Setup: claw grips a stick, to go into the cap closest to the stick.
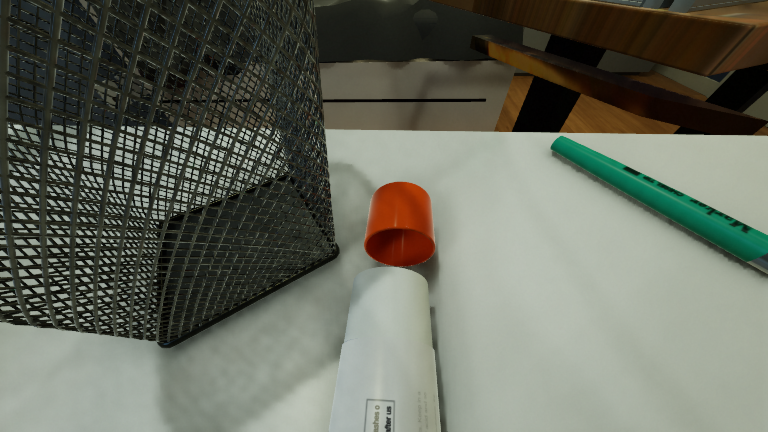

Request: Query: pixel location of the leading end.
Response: (390, 285)

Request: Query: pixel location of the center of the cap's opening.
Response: (399, 249)

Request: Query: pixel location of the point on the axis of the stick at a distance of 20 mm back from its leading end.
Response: (387, 353)

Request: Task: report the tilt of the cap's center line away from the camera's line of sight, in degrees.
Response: 57

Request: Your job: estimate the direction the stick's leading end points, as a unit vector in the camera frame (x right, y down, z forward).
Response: [0.06, -0.74, 0.67]

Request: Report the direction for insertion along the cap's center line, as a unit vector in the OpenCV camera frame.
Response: [0.07, -0.75, 0.65]

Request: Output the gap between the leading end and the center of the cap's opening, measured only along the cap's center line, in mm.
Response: 16

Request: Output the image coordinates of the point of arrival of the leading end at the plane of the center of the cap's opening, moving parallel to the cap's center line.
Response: (392, 246)

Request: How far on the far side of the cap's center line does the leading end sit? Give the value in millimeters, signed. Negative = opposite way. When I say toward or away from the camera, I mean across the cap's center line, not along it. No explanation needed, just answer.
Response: -2

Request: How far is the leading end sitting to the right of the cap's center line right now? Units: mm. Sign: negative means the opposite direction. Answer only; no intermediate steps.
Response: -3

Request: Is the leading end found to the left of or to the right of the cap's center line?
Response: left

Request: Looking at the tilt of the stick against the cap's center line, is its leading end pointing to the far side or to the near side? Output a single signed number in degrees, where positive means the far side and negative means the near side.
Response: 1

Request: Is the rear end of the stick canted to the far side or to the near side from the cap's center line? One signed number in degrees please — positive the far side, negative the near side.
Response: -1

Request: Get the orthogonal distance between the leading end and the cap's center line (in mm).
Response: 3
